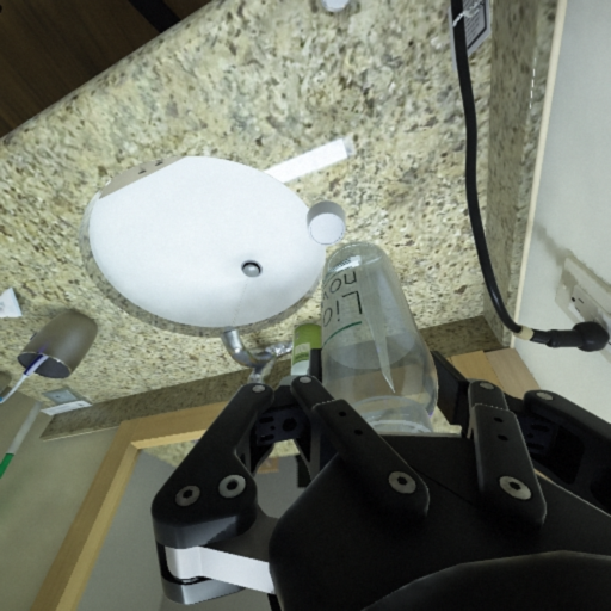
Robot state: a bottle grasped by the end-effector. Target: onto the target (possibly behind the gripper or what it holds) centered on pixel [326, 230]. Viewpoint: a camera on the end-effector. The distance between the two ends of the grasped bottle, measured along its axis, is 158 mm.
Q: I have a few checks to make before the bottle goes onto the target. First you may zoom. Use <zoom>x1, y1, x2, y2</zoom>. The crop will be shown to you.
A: <zoom>250, 180, 480, 410</zoom>
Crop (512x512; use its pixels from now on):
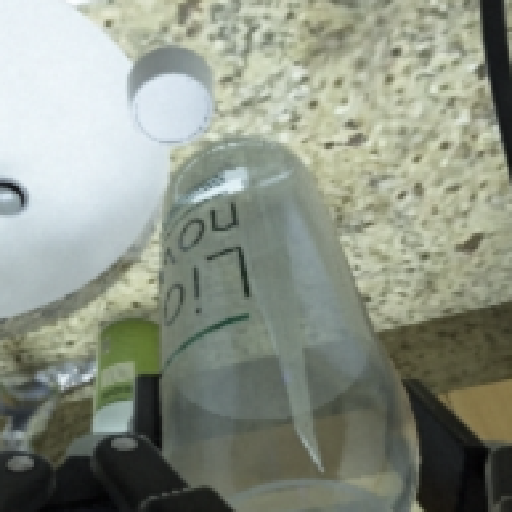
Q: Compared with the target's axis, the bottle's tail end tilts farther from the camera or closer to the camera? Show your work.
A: Leading end at (237, 201)
50 mm back along its center line: (253, 286)
If it were straight, that would be at (255, 297)
The difference has a component of 10.8 px closer to the camera
At about 2.24 px/mm, that's 10.8 / 2.24 = 4.8 mm
Its tail end leans asin(4.8 / 50) = 6° that way, so its leading end points farther from the camera
Answer: closer
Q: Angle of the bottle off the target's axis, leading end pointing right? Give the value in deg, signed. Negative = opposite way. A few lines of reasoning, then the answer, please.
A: Leading end at (237, 201)
50 mm back along its center line: (253, 286)
If it were straight, that would be at (255, 297)
The difference has a component of 1.3 px left
At about 3.26 px/mm, that's 1.3 / 3.26 = 0.4 mm
Its tail end leans asin(0.4 / 50) = 0° that way
Answer: 0
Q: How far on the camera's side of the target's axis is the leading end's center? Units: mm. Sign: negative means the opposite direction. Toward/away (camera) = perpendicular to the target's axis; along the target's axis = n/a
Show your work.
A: Leading end at (237, 201), target at (171, 111)
Gap along the axis ≈ 36.7 mm
Pushed straight on, it lands at (228, 147)
Its miss has a component of 44.4 px farther from the camera
Scale that way ≈ 2.17 px/mm
Offset = 44.4 / 2.17 = 20.5 mm
Answer: -20.5
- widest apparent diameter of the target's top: 84 px
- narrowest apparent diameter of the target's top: 74 px
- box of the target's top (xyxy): [130, 72, 214, 147]
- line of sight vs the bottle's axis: 32 degrees
